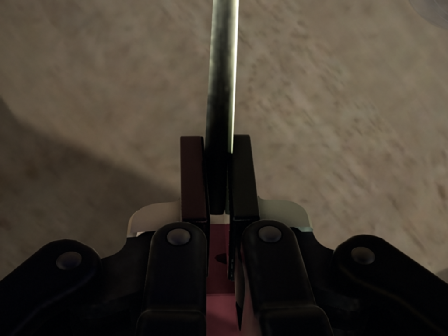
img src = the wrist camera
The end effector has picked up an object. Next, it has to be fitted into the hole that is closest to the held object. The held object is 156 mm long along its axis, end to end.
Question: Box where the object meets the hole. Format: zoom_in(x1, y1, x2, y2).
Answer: zoom_in(120, 100, 310, 290)
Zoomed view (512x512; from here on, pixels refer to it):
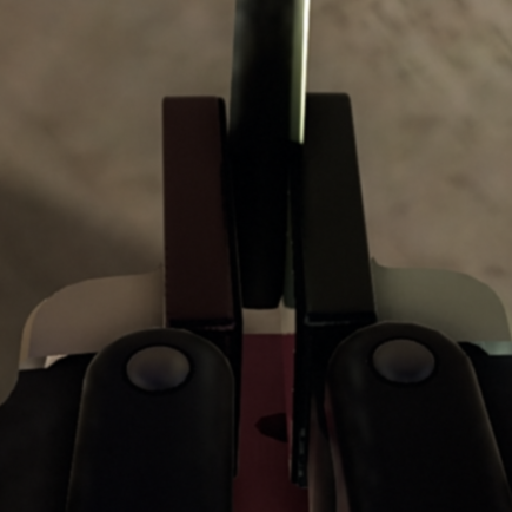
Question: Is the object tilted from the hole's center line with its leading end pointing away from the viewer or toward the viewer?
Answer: away
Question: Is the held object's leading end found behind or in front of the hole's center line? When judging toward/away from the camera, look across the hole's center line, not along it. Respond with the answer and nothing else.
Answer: in front
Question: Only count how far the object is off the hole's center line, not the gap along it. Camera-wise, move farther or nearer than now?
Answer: Farther
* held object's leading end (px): (257, 306)
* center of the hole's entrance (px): (307, 428)
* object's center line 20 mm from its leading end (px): (265, 149)
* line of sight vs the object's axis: 50°
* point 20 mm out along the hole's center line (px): (317, 281)
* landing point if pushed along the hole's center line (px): (251, 440)
